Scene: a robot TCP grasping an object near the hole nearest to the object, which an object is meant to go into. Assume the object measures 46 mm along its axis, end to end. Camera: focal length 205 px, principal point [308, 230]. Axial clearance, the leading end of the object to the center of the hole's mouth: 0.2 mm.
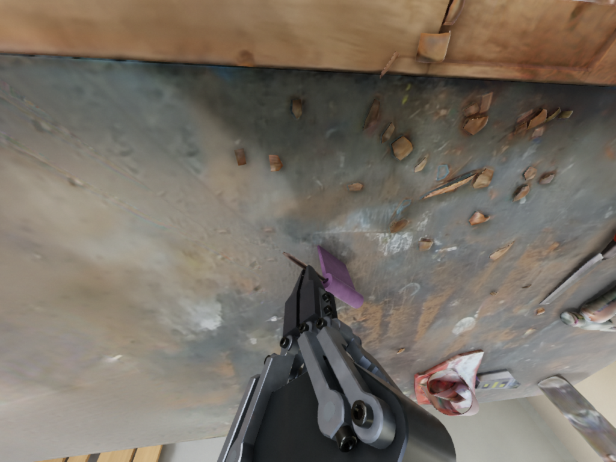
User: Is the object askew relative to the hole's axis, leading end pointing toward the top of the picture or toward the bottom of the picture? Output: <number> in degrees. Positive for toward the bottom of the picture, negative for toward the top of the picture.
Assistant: 1
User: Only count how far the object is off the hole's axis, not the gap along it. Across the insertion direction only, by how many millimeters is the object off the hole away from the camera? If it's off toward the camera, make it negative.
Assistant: +2.4 mm
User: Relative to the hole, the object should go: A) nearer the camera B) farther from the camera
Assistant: A
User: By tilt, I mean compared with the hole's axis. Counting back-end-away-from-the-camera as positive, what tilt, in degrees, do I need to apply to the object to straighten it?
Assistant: -4 degrees
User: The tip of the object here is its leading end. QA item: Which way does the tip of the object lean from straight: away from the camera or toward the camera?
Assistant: The tip leans 4° toward the camera.
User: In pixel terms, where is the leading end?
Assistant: [324, 279]
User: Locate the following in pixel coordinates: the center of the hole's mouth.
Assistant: [325, 280]
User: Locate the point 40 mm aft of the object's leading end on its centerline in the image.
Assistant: [288, 256]
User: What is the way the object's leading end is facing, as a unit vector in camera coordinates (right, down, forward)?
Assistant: [0.74, 0.56, 0.38]
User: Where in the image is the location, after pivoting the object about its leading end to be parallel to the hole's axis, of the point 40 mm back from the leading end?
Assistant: [289, 257]
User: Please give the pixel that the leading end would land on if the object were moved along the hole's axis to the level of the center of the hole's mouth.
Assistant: [324, 279]
